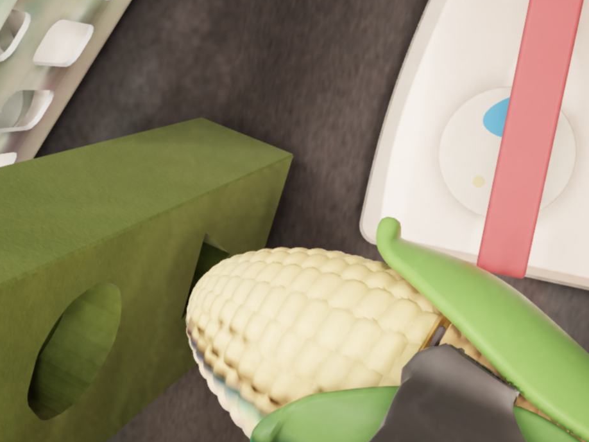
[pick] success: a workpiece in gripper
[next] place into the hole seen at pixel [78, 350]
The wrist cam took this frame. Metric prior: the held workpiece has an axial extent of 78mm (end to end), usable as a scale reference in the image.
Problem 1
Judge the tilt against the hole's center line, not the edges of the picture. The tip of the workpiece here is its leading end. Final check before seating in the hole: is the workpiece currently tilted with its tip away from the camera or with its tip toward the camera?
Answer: It is tilted with its tip 3° away from the camera.

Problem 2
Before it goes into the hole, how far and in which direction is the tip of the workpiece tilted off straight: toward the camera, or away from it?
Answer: 3° away from the camera

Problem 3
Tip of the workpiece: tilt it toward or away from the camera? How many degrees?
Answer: Toward, 3°

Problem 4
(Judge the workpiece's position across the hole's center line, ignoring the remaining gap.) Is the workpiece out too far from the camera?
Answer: No

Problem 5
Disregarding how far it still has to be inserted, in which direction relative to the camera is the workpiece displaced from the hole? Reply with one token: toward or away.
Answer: toward

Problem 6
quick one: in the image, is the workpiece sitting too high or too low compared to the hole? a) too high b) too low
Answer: a

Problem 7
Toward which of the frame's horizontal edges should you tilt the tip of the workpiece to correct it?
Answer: Toward the bottom edge
